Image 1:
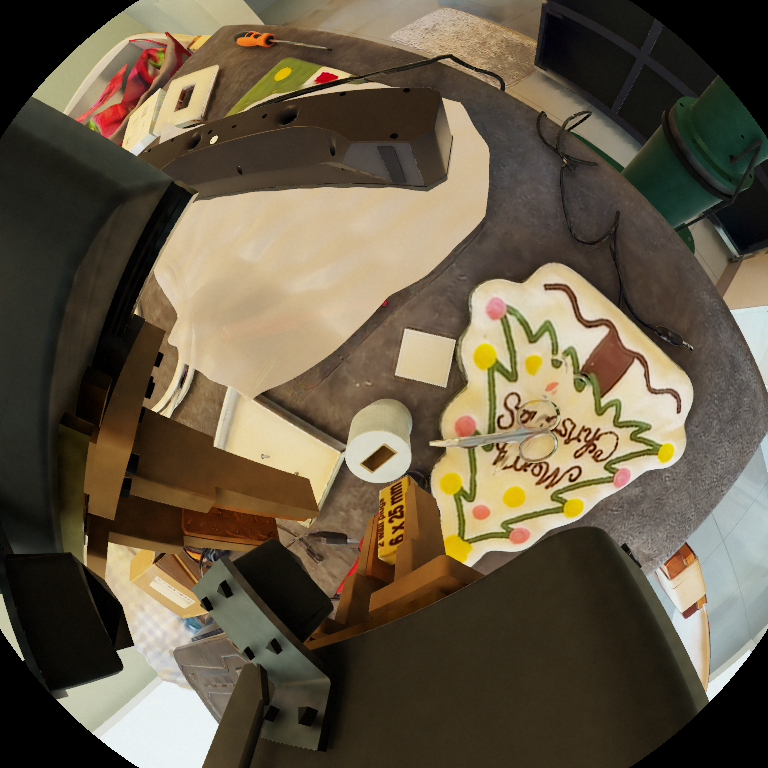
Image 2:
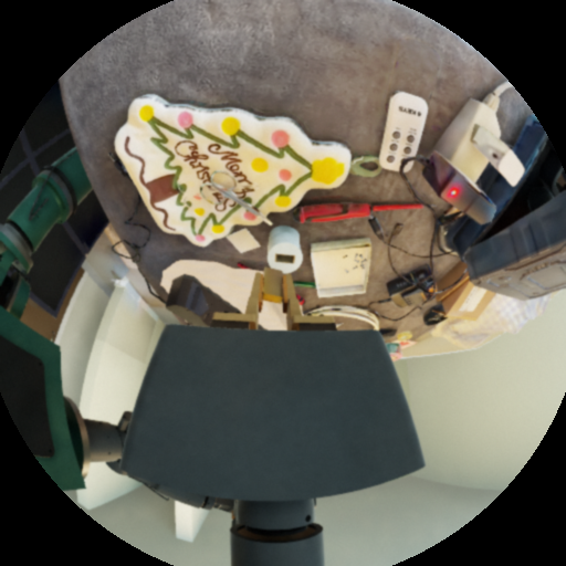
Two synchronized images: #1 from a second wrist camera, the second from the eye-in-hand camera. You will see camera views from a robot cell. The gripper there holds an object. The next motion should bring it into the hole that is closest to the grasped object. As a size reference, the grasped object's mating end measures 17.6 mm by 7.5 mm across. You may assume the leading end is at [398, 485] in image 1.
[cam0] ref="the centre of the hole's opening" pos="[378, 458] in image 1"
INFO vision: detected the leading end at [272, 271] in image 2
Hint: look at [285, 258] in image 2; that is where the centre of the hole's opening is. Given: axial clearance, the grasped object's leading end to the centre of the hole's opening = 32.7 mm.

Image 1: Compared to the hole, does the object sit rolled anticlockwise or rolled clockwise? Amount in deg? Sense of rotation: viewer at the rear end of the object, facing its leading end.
Clockwise, 9.3 degrees
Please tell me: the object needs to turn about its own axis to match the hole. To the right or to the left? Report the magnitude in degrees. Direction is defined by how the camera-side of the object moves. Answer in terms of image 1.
Left, 9.3 degrees
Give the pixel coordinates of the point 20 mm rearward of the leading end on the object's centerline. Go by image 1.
[398, 516]
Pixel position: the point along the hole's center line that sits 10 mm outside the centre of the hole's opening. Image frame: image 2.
[285, 263]
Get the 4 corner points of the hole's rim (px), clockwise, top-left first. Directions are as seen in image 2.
[276, 254], [294, 255], [293, 263], [275, 261]
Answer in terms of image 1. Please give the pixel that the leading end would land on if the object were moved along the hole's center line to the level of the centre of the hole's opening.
[396, 447]
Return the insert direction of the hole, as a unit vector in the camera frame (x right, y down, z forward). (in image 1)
[0.02, -0.40, 0.92]
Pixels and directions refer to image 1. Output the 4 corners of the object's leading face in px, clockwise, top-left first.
[379, 489], [408, 472], [417, 481], [388, 497]
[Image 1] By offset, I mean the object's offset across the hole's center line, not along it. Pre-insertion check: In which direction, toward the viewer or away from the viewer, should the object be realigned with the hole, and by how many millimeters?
Away from the viewer, 8.4 mm
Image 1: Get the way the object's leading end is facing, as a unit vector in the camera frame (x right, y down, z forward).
[0.02, -0.40, 0.91]
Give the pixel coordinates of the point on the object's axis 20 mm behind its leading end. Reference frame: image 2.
[273, 283]
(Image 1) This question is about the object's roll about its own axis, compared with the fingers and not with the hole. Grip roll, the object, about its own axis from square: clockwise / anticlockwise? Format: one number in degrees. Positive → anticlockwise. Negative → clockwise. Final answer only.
-12.4
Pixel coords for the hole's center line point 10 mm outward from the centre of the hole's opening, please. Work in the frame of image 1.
[377, 469]
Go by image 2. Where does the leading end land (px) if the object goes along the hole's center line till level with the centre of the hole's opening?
[272, 255]
